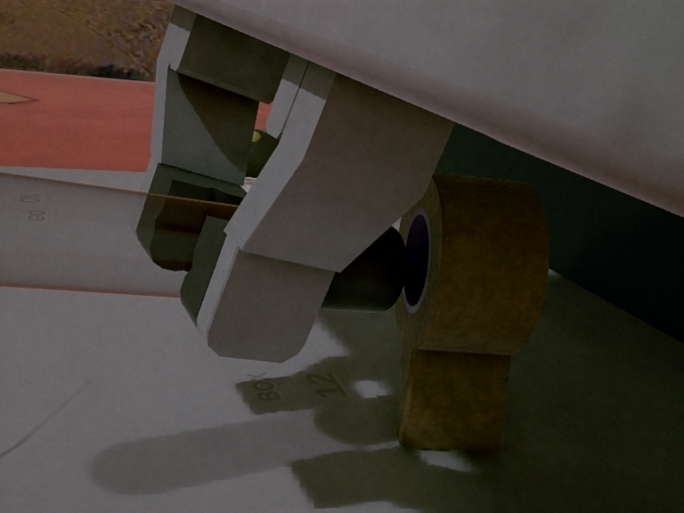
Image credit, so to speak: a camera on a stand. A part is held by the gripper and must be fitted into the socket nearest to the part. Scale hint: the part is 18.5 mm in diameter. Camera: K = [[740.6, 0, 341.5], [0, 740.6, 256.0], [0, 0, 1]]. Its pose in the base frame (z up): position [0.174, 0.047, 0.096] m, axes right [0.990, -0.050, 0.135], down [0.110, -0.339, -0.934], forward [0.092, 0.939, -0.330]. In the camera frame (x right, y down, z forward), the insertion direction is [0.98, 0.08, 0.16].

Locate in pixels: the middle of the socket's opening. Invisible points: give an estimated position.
[415, 260]
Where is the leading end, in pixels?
[379, 268]
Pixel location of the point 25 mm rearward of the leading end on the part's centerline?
[273, 257]
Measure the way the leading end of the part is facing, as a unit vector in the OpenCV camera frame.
[0.84, 0.09, 0.54]
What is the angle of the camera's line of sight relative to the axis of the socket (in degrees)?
75
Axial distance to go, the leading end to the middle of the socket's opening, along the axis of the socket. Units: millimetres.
8 mm
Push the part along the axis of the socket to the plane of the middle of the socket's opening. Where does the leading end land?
[415, 271]
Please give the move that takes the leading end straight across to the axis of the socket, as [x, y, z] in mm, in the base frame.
[-0.1, 1.1, 2.0]
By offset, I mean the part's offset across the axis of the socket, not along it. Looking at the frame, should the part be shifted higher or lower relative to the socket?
Higher
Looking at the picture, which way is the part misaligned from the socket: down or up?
Down
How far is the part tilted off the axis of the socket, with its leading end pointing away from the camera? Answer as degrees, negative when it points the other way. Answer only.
23
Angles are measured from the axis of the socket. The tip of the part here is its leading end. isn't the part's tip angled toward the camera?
no
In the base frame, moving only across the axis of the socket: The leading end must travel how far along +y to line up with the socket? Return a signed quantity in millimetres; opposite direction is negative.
1
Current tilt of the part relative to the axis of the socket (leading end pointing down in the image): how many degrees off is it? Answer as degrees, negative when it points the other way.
1
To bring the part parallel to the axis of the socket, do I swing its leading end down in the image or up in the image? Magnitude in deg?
1° up
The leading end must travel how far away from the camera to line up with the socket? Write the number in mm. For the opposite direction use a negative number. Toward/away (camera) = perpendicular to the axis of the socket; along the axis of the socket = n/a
0
